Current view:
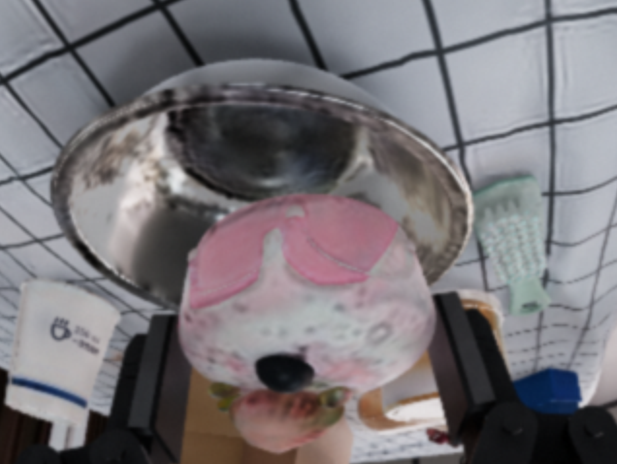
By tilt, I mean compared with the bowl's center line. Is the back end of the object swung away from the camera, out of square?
No

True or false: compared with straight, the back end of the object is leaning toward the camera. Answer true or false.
true

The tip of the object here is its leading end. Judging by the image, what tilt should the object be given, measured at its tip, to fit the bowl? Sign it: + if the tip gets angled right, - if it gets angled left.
4°

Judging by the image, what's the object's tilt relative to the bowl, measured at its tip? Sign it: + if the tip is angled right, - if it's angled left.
-4°

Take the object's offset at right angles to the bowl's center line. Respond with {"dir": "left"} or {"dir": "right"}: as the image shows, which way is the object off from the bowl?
{"dir": "right"}

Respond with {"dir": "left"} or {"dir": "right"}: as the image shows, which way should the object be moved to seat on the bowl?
{"dir": "left"}

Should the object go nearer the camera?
No

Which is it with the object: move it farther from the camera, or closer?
Move it farther from the camera, 2.4 mm.

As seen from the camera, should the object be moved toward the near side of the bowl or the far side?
far
